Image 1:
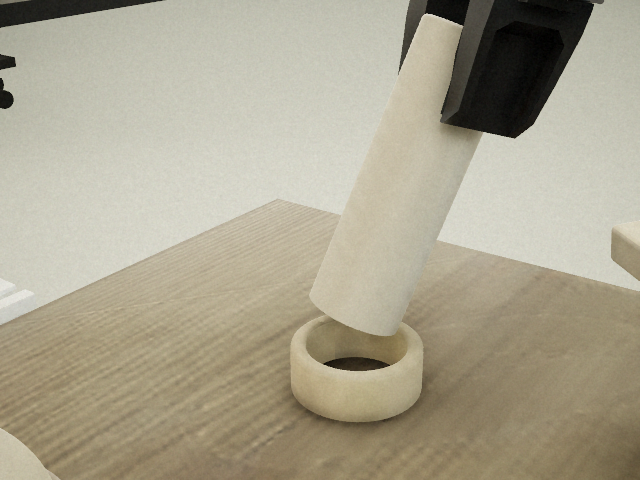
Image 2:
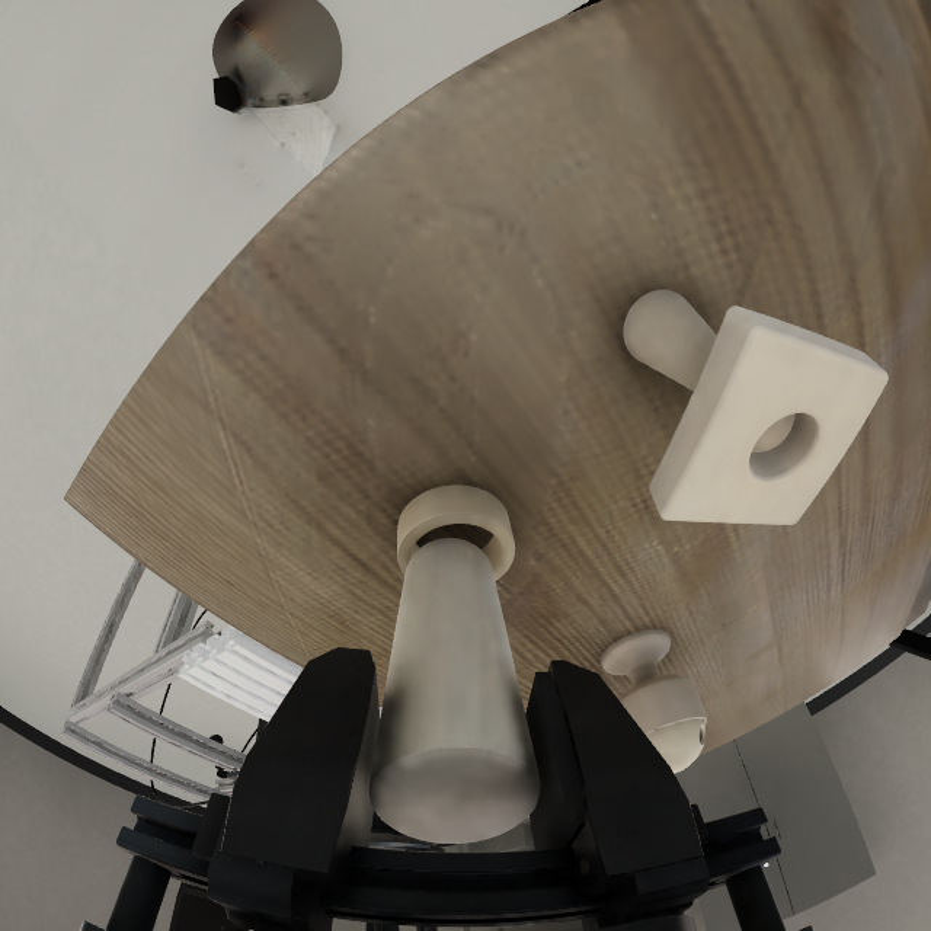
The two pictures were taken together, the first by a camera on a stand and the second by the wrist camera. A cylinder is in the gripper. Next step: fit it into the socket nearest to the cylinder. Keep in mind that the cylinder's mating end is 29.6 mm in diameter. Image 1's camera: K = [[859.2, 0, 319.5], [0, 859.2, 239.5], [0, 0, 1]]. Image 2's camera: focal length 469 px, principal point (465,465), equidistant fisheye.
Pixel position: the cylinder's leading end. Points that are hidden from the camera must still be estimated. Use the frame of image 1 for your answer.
(352,312)
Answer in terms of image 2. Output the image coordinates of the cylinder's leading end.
(449,578)
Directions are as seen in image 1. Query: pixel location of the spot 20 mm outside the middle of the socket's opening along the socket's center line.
(357,284)
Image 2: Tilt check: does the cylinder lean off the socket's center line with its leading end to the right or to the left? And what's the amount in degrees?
0°
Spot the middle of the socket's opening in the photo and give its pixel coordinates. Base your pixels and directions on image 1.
(356,341)
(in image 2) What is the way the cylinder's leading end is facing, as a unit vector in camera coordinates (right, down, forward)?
[-0.06, -0.20, 0.98]
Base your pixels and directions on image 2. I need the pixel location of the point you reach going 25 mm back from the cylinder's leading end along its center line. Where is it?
(451,615)
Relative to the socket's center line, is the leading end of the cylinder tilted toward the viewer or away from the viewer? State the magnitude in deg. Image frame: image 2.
24° away
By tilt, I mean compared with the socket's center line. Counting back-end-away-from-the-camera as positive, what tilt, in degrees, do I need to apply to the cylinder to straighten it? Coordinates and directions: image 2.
24 degrees
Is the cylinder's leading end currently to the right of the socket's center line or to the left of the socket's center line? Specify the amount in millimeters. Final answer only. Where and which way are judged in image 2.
3.2 mm left
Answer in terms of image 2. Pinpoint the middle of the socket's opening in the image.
(456,558)
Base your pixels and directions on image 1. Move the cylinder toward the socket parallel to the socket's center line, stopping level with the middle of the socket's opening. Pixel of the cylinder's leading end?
(352,336)
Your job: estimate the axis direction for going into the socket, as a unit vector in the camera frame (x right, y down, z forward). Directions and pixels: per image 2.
[-0.09, -0.58, 0.81]
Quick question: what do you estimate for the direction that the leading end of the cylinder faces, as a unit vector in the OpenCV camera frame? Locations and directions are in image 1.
[-0.38, 0.90, 0.23]
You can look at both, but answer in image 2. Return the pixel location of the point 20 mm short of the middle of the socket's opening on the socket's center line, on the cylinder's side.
(461,604)
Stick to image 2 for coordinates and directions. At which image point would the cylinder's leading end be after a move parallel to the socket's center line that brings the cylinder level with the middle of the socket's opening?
(447,559)
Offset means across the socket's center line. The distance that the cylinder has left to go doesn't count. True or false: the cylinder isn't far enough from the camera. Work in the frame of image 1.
False
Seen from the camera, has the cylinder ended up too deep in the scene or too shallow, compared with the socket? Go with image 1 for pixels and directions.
Too deep
